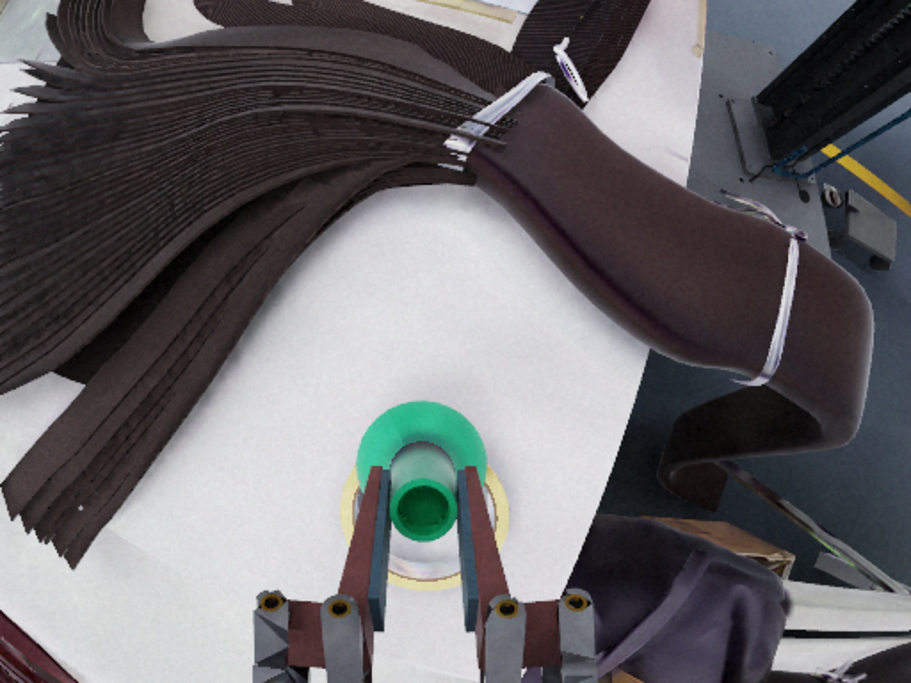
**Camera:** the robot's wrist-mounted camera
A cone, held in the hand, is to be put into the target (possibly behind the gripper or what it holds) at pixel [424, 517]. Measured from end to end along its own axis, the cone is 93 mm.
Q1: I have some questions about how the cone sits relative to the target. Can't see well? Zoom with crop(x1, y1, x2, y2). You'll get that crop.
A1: crop(190, 230, 580, 620)
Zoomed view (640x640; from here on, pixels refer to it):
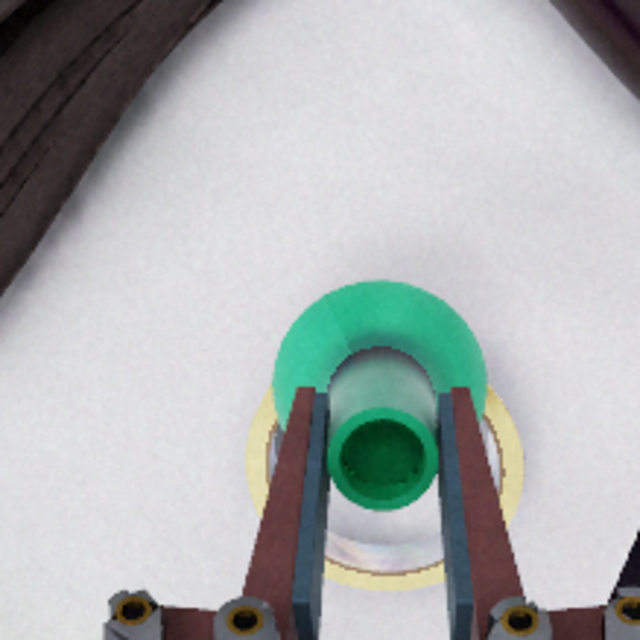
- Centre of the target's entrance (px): (383, 471)
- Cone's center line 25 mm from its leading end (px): (381, 401)
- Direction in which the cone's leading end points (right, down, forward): [-0.08, 0.07, 0.99]
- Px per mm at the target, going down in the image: 2.7
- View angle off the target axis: 17 degrees
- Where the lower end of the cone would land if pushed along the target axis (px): (381, 380)
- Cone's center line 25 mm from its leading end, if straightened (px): (375, 401)

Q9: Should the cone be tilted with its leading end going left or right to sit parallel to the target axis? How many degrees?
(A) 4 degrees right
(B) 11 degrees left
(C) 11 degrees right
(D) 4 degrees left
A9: A

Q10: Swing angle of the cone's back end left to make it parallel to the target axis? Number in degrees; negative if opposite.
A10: 4

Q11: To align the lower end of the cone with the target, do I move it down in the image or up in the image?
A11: Down

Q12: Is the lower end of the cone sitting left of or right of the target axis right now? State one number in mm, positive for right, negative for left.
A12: -0.5

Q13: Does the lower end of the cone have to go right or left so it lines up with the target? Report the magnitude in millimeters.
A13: 0.5 mm right
